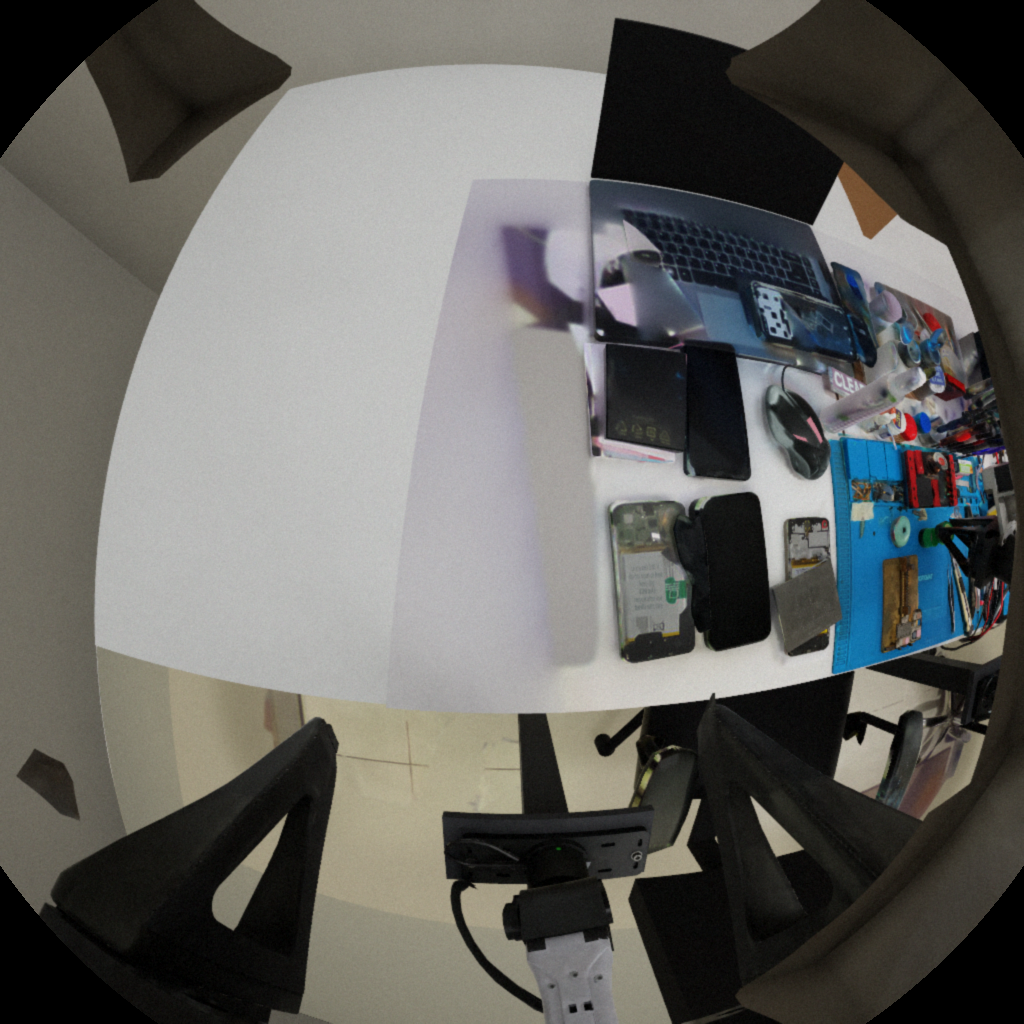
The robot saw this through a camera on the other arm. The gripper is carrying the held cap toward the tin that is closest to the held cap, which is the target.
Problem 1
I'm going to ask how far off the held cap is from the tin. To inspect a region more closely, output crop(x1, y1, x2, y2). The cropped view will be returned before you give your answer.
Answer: crop(890, 480, 990, 580)
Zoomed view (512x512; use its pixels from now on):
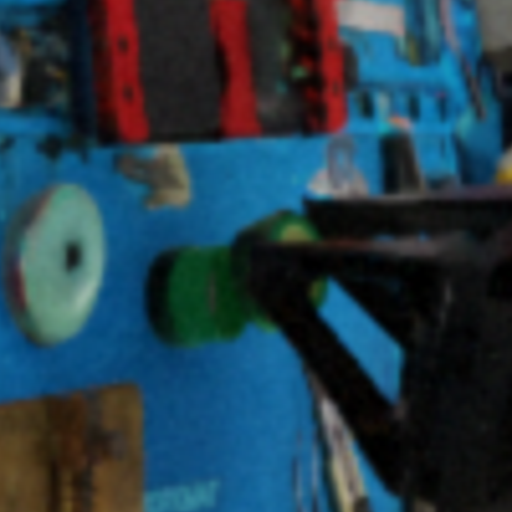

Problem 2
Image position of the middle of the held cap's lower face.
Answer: (260, 279)

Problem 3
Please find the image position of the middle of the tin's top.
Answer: (228, 292)

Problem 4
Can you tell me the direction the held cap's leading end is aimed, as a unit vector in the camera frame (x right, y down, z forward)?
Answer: [0.06, 0.33, 0.94]

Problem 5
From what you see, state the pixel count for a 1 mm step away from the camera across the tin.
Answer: 1.8

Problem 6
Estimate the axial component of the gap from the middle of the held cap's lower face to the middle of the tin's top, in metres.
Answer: 0.0101 m

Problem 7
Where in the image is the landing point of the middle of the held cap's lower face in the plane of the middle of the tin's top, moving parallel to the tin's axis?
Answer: (233, 281)

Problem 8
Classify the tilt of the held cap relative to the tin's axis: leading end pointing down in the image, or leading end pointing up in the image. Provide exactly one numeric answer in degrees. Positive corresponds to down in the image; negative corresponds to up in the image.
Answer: +14

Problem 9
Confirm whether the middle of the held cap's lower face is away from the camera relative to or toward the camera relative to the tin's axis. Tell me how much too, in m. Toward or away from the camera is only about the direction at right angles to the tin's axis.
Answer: Unclear from this view: probably between 0.0060 m toward and 0.0060 m away. A closer look or another angle would help.

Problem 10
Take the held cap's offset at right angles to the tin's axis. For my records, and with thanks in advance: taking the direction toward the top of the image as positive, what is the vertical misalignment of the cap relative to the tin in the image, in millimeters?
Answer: +2.8 mm

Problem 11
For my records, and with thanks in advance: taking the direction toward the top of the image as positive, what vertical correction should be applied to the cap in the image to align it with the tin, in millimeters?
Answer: -2.8 mm
